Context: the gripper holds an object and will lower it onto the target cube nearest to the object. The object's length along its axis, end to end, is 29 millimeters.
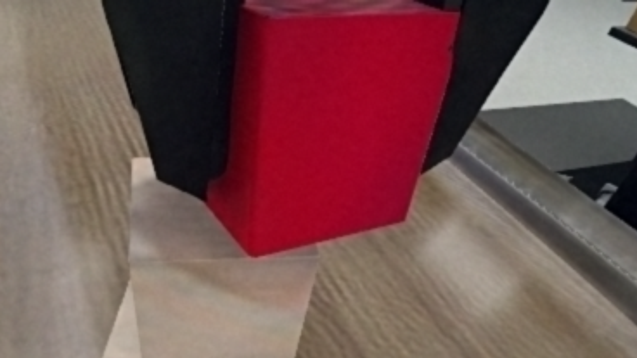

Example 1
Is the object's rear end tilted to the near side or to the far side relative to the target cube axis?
far side

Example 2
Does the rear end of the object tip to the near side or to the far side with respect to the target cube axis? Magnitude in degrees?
7° to the far side

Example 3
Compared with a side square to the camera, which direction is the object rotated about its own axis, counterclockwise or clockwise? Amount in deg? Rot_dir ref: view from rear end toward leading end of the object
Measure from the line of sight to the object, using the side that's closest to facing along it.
33° counterclockwise

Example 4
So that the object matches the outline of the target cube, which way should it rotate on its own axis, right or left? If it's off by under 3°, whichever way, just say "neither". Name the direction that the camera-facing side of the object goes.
left

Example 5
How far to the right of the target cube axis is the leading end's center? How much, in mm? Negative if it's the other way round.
11.7

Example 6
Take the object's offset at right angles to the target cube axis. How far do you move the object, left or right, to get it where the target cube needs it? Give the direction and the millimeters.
11.7 mm left

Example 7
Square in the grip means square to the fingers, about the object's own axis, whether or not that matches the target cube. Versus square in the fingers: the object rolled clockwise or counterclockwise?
counterclockwise

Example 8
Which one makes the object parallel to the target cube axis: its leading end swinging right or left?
left

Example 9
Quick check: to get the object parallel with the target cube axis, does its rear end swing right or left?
right
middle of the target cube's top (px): x=219, y=201
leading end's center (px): x=288, y=196
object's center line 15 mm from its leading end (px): x=298, y=104
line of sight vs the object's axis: 63°
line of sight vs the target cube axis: 55°
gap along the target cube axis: 2.9 mm
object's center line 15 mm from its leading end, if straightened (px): x=303, y=109
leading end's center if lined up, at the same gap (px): x=219, y=187
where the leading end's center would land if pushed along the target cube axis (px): x=285, y=209
